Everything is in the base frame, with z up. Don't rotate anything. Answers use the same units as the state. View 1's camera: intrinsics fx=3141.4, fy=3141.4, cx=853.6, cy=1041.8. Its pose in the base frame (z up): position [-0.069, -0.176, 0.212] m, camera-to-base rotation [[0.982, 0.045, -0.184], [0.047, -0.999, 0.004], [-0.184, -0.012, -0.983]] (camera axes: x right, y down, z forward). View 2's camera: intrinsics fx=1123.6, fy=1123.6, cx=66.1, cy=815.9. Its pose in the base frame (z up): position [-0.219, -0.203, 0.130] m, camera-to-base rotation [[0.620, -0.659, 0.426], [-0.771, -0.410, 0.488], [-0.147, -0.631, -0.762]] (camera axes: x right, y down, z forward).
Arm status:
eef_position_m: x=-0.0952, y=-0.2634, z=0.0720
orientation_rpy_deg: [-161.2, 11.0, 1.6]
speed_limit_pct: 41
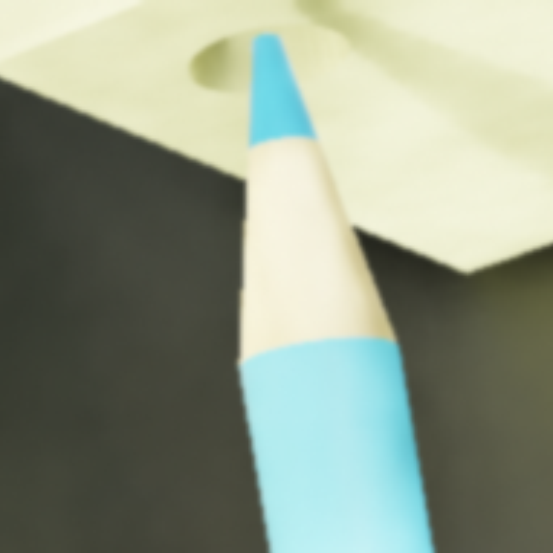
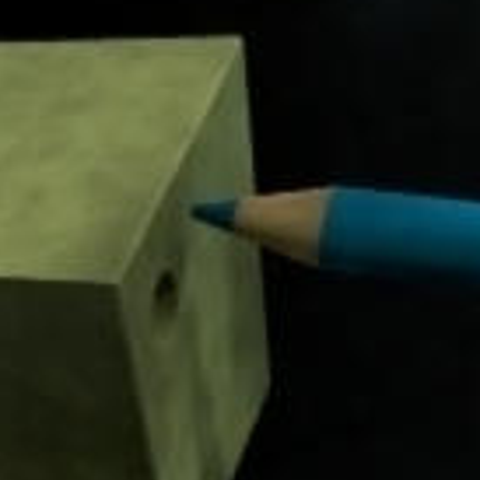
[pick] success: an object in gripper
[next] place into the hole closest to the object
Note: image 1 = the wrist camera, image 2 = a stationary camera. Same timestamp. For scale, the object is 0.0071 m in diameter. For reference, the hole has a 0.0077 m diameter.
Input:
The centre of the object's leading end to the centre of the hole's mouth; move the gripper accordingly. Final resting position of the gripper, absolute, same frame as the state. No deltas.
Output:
x=-0.0986, y=-0.2617, z=0.0631
